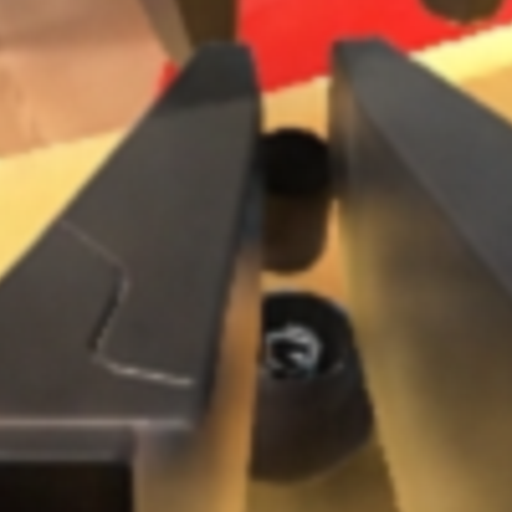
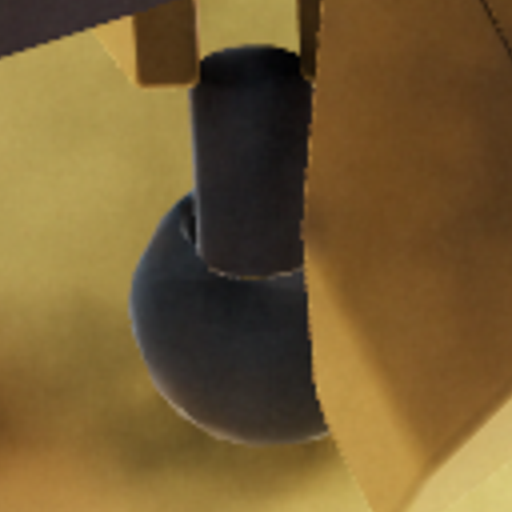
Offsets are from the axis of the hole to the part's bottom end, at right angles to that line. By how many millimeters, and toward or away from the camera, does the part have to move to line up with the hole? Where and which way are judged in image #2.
9 mm away from the camera.

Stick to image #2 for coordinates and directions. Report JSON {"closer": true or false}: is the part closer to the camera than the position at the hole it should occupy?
{"closer": true}

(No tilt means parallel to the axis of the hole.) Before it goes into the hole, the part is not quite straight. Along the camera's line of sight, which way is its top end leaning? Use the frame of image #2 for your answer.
Away from the camera

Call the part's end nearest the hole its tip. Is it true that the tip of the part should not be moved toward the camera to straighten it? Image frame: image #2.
Yes

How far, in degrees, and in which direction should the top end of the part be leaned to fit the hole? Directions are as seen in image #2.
6° to the left

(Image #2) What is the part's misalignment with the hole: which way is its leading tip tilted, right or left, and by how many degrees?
Left, 6 degrees
